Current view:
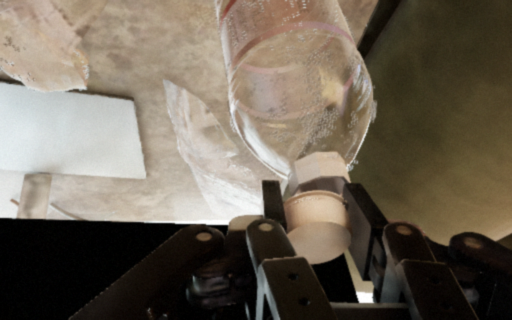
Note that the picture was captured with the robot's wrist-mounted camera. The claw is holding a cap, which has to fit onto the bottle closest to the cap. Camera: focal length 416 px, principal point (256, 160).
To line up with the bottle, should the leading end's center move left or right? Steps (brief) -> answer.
Leading end at (311, 215), bottle at (321, 190)
Gap along the axis ≈ 9.9 mm
Pushed straight on, it lands at (306, 194)
Its miss has a component of 15.1 px left
Scale that way ≈ 2.45 px/mm
Offset = 15.1 / 2.45 = 6.2 mm
Answer: Right

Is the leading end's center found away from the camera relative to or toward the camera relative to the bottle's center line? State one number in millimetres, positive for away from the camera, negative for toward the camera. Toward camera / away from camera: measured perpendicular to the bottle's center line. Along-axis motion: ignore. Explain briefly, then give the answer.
Leading end at (311, 215), bottle at (321, 190)
Gap along the axis ≈ 9.9 mm
Pushed straight on, it lands at (306, 194)
Its miss has a component of 0.2 px away from the camera
Scale that way ≈ 1.07 px/mm
Offset = 0.2 / 1.07 = 0.2 mm
Answer: +0.2

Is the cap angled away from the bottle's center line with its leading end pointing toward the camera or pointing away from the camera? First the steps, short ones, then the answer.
Leading end at (311, 215)
10 mm back along its center line: (315, 235)
If it were straight, that would be at (316, 239)
The difference has a component of 2.5 px toward the camera
At about 0.91 px/mm, that's 2.5 / 0.91 = 2.7 mm
Its tail end leans asin(2.7 / 10) = 16° that way, so its leading end points away from the camera
Answer: Away

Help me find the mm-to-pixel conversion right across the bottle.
2.5

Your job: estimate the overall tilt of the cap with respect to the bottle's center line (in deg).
16°
